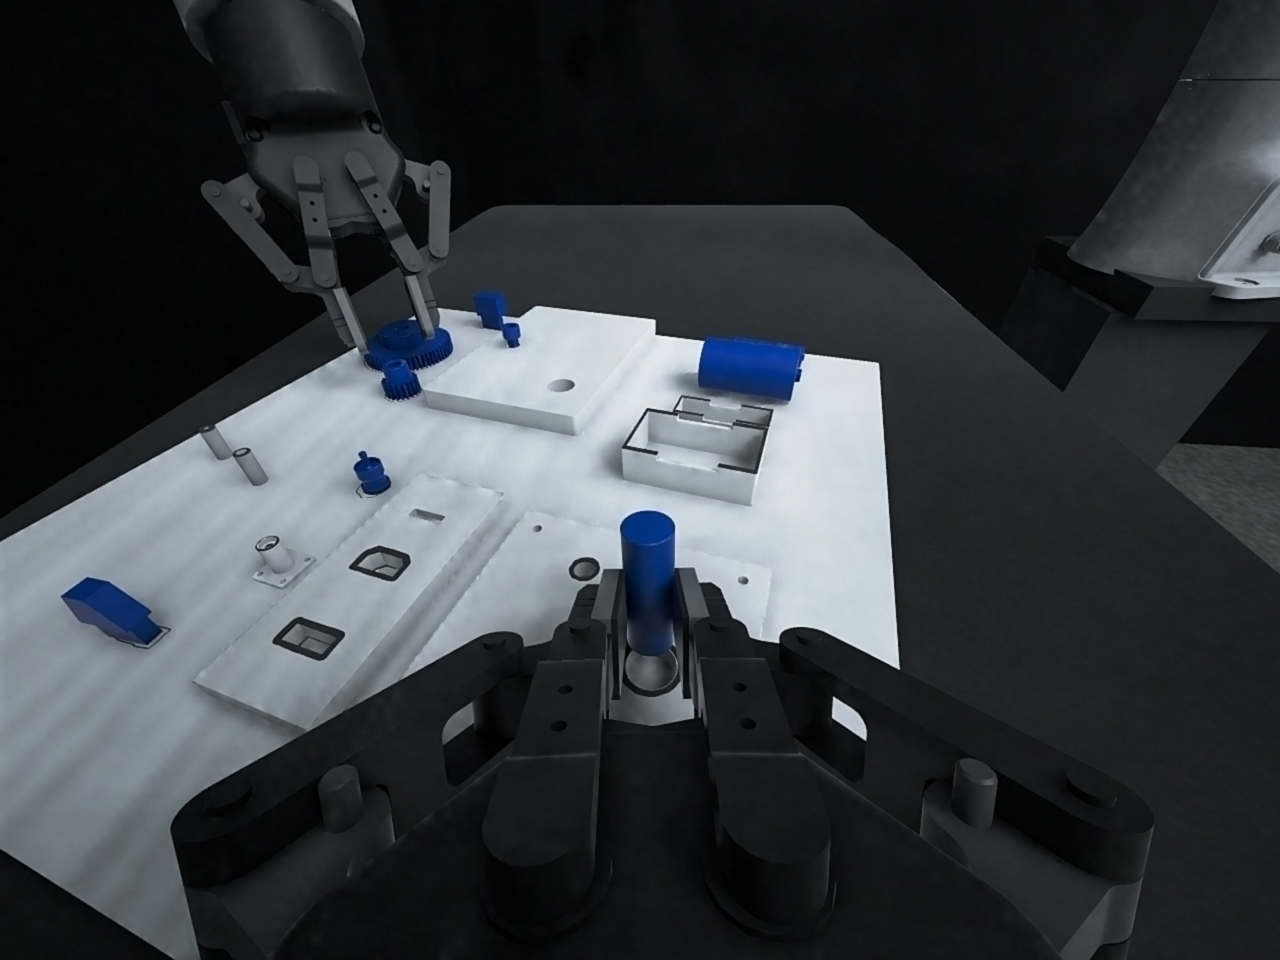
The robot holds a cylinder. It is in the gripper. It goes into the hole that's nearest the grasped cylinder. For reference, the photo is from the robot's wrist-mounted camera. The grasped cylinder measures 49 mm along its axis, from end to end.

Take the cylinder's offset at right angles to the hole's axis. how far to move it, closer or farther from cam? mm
closer, 8.9 mm

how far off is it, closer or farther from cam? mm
farther, 8.9 mm

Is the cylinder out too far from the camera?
Yes

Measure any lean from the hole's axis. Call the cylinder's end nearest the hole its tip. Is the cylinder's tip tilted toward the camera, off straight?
Yes.

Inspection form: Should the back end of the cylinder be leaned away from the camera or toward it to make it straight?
The back end should be leaned 5.5° toward the camera.
